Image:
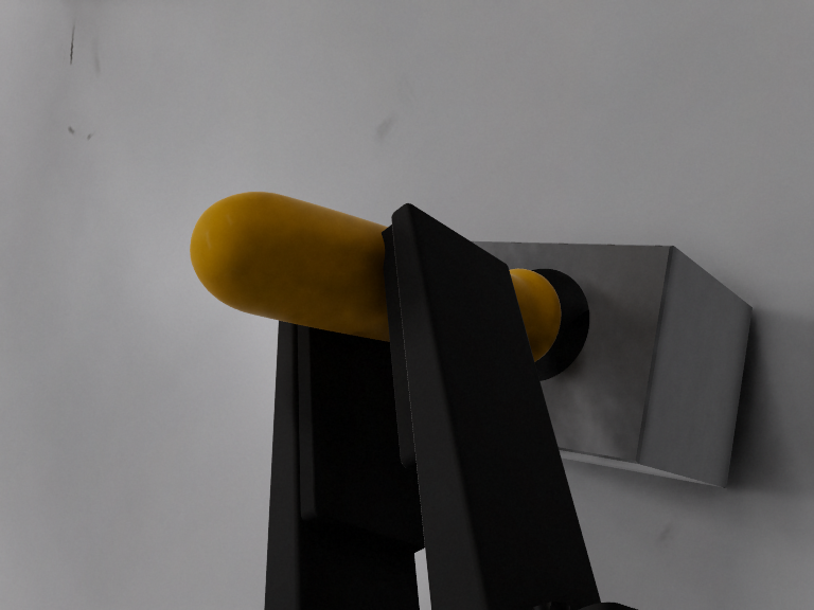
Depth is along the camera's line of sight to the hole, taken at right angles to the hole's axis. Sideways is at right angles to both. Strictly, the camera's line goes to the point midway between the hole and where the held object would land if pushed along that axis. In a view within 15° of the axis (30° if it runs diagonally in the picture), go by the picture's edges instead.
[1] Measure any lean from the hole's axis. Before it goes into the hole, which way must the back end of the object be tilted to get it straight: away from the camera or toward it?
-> The back end must be tilted 2.0° toward the camera.
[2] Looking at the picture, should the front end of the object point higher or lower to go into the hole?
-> lower
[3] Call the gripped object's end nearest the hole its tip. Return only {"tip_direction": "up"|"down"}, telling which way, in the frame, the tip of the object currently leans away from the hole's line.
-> {"tip_direction": "up"}
